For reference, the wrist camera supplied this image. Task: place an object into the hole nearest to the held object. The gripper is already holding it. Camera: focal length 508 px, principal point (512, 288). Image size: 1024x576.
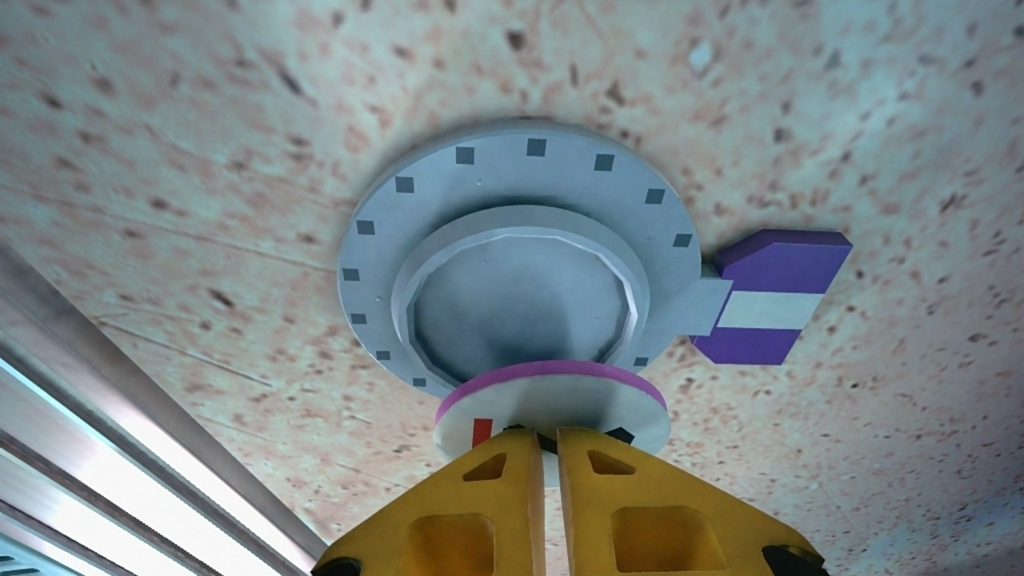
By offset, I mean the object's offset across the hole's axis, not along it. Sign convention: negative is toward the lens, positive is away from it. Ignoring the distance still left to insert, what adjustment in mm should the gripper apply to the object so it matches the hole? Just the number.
-7.8
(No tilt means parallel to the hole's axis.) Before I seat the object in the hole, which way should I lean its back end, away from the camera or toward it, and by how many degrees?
Toward the camera, by 7 degrees.
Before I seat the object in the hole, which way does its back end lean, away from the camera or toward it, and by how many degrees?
Away from the camera, by 7 degrees.
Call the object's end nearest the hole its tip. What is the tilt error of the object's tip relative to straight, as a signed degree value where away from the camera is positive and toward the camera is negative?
-7°
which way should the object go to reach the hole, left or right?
left
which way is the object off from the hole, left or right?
right
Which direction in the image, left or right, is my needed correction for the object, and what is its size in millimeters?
Left, 3.7 mm
